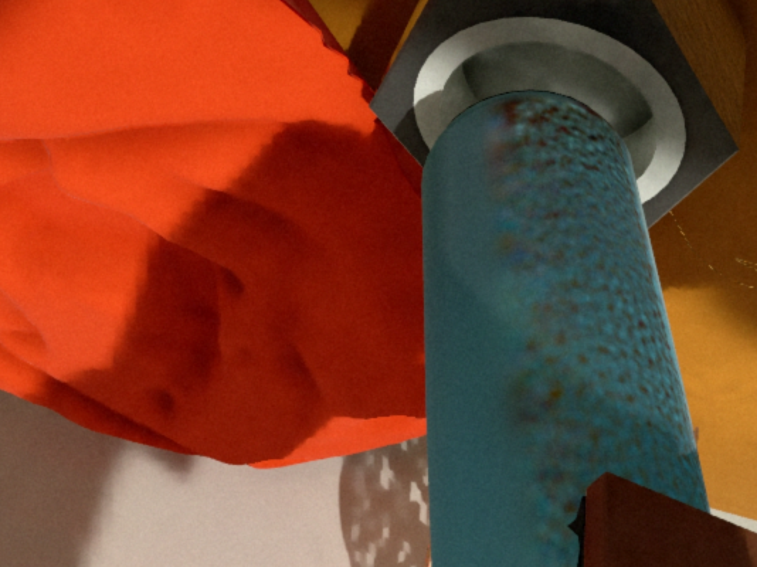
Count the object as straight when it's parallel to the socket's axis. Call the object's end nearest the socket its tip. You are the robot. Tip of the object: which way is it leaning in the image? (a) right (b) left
b

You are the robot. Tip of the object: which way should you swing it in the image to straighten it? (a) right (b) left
a

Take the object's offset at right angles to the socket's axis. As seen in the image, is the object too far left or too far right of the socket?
Too far left

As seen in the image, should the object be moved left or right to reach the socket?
Right

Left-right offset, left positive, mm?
3 mm

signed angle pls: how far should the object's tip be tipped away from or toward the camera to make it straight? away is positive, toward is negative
-6°
